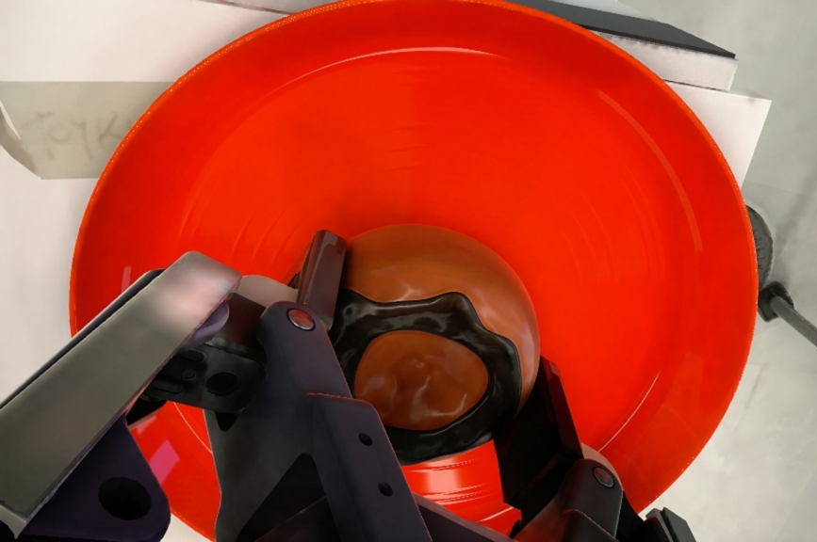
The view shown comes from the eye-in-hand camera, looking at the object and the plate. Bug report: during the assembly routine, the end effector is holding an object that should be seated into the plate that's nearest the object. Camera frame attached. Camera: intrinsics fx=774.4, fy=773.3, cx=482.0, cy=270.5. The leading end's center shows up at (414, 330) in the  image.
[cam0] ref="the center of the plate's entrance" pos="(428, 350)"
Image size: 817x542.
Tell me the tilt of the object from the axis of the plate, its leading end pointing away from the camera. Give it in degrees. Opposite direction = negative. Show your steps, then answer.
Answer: If it were straight, the object would be seen about 31° from end-on
It's seen about 31° from end-on
Its tail end leans 31 - 31 = 0°
=> 0
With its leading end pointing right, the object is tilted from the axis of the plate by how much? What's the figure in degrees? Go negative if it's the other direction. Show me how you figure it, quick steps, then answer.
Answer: Leading end at (414, 330)
20 mm back along its center line: (418, 374)
If it were straight, that would be at (418, 374)
The difference has a component of 0.5 px right
At about 4.33 px/mm, that's 0.5 / 4.33 = 0.1 mm
Its tail end leans asin(0.1 / 20) = 0° that way
=> 0
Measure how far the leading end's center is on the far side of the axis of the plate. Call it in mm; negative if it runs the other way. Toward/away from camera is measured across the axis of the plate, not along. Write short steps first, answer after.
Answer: Leading end at (414, 330), plate at (428, 350)
Gap along the axis ≈ 7.3 mm
Pushed straight in, it lands at (412, 315)
Its miss has a component of 35.9 px toward the camera
Scale that way ≈ 3.22 px/mm
Offset = 35.9 / 3.22 = 11.1 mm
=> -11.1
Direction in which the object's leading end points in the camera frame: [-0.13, -0.44, 0.89]
